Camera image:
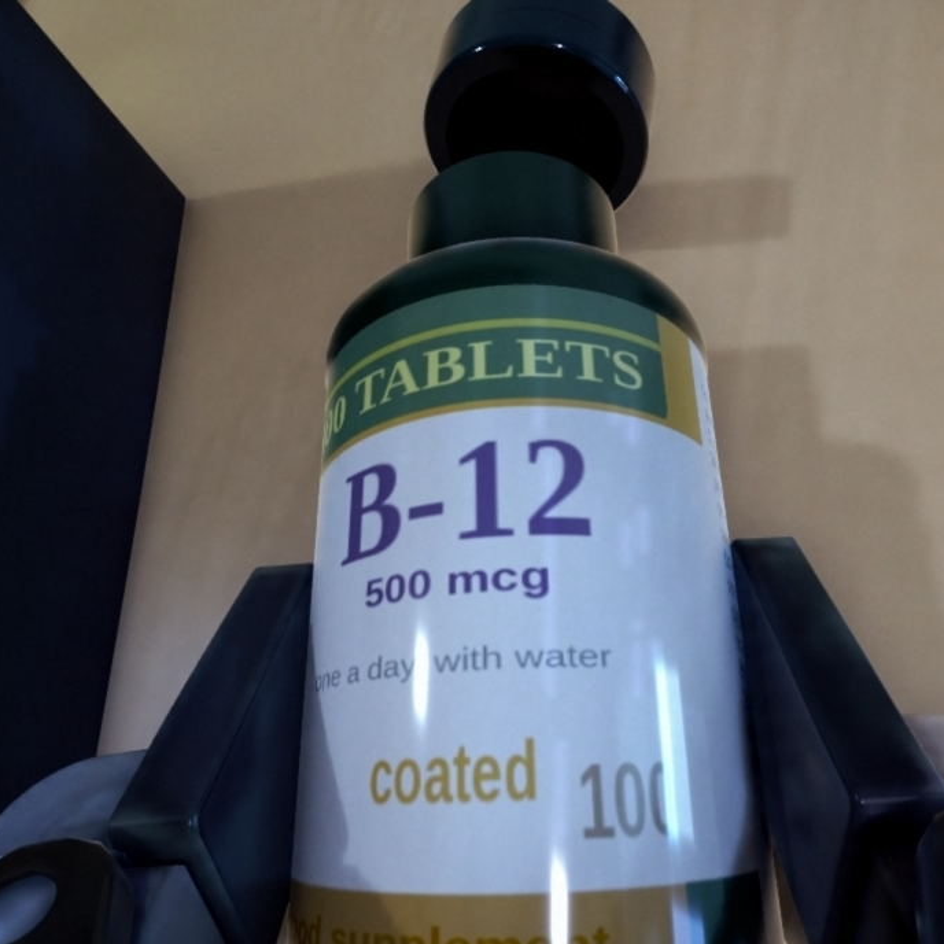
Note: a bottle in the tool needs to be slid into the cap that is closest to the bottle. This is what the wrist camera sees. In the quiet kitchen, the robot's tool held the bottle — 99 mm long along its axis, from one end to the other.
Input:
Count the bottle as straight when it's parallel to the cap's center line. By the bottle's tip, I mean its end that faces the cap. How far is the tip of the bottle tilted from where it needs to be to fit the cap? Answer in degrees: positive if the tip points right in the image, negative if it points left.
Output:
-10°
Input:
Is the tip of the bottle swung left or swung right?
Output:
It's swung left.
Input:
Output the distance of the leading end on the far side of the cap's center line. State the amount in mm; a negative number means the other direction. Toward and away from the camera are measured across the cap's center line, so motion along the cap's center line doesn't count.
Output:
-8.7
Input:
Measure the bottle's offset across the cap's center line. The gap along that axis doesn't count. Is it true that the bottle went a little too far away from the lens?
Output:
No
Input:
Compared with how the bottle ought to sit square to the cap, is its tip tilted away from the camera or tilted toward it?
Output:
Away from the camera
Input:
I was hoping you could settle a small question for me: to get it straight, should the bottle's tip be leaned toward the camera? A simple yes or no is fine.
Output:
Yes
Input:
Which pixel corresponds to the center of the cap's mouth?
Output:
(533, 152)
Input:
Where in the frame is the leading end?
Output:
(511, 237)
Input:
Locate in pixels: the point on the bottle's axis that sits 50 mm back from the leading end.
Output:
(521, 555)
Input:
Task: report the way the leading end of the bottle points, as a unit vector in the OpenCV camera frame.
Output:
[-0.03, -0.94, 0.34]
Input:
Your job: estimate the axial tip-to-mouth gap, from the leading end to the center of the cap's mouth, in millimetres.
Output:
26.5 mm
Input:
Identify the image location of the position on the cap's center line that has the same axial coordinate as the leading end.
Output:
(510, 276)
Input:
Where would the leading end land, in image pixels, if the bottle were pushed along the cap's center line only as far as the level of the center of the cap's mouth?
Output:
(536, 107)
